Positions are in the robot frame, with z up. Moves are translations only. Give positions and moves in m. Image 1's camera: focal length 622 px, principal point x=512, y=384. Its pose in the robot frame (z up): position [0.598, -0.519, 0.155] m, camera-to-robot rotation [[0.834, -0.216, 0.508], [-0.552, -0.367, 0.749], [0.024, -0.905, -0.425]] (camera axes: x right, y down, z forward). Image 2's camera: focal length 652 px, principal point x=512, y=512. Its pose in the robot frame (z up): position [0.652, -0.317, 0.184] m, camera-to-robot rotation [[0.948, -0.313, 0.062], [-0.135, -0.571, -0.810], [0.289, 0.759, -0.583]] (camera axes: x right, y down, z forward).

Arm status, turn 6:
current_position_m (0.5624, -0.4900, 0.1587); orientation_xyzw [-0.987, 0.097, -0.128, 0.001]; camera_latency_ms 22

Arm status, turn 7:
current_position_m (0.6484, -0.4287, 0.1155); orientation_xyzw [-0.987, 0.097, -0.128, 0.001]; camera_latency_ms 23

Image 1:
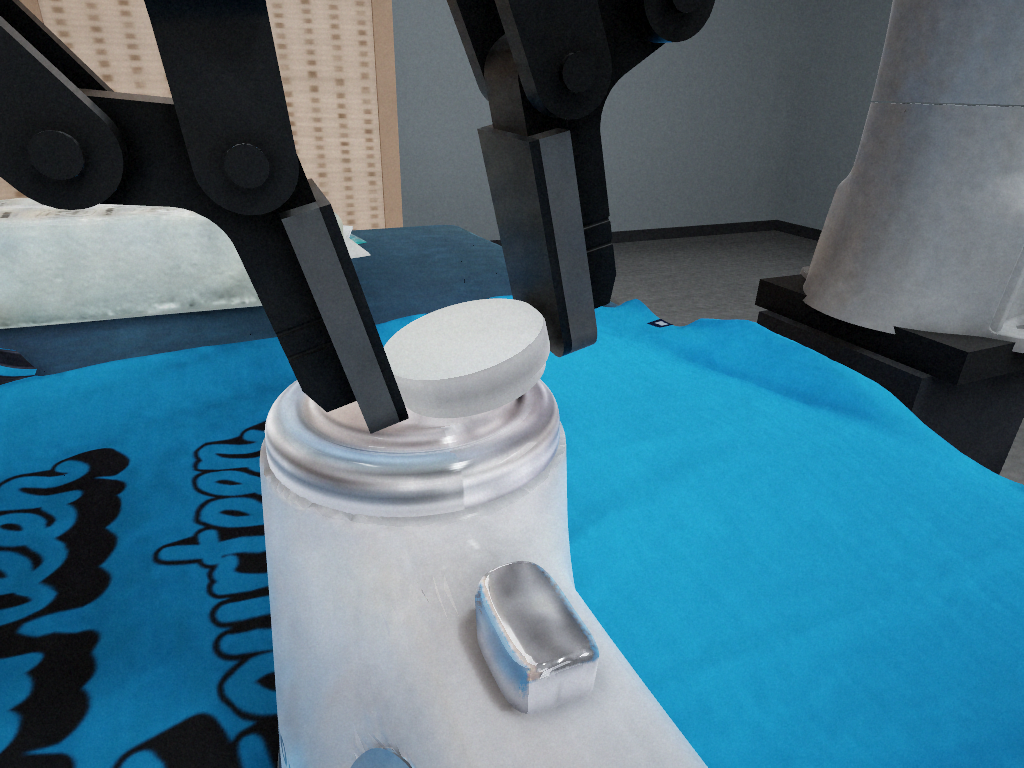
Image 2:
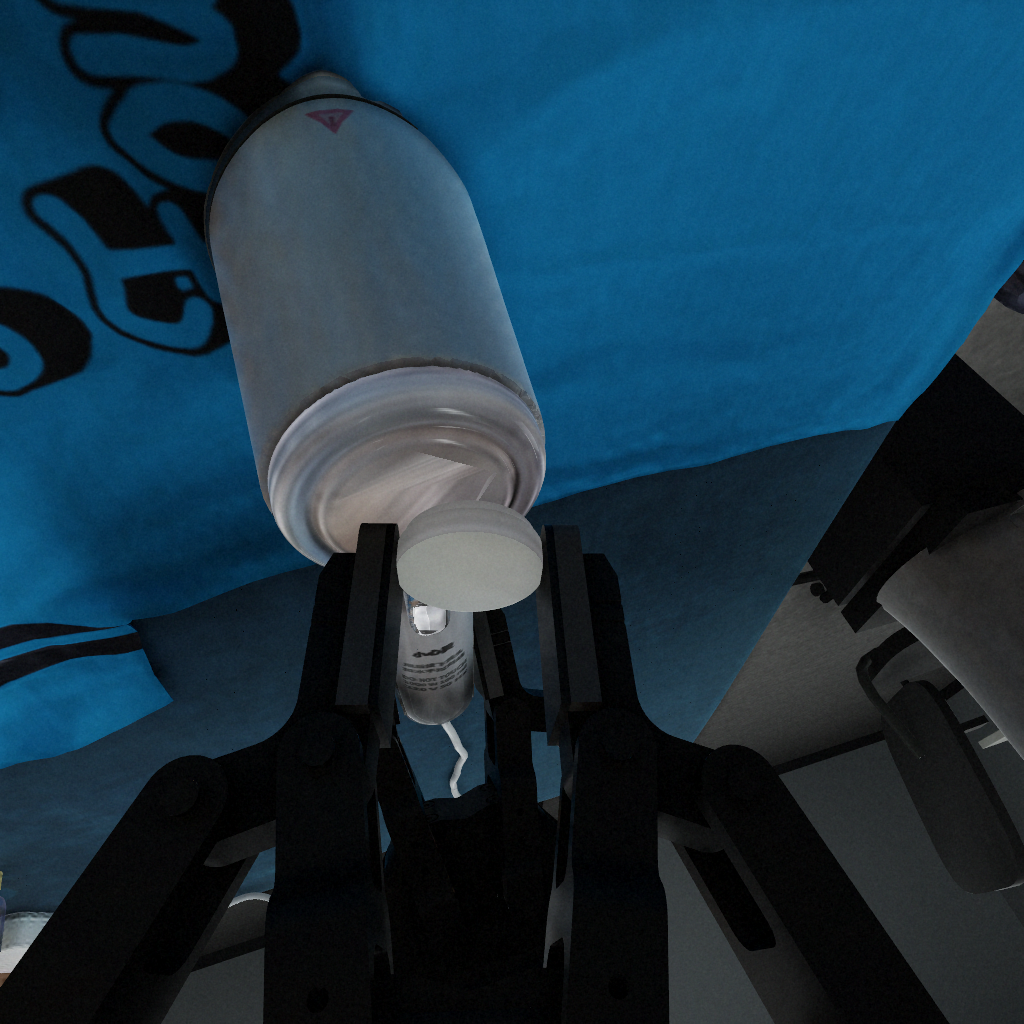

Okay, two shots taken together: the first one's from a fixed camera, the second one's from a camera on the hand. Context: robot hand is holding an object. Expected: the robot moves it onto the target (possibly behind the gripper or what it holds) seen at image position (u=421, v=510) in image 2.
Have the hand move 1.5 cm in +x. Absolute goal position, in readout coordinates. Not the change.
(0.6634, -0.4287, 0.1155)
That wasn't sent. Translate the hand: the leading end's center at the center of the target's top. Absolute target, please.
(0.6412, -0.4195, 0.1109)
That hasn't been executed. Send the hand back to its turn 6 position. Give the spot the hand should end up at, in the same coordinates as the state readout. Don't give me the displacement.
(0.5624, -0.4900, 0.1587)
